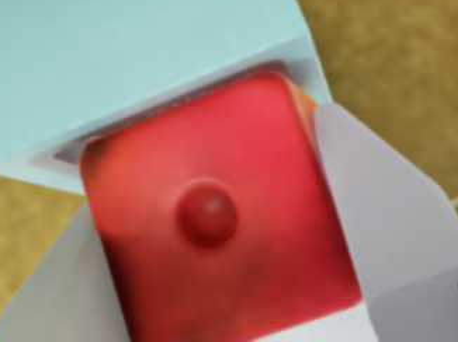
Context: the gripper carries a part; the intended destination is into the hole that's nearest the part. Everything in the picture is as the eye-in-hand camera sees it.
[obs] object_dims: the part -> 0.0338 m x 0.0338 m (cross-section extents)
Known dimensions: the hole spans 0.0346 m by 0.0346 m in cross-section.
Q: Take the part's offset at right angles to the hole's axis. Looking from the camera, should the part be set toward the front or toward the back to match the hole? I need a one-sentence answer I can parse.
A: It should be set toward the back.
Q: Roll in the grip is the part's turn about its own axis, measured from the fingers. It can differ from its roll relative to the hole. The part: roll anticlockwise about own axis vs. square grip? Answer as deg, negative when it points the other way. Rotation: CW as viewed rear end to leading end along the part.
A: 5
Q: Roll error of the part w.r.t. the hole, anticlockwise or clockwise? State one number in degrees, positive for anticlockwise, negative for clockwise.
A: 6
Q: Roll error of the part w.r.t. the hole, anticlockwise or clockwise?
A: anticlockwise
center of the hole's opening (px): (177, 129)
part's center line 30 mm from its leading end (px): (266, 305)
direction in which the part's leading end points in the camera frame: [-0.30, -0.89, 0.35]
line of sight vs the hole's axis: 78°
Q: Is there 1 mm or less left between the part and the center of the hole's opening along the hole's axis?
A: yes
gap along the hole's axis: 0.5 mm
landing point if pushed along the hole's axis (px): (199, 115)
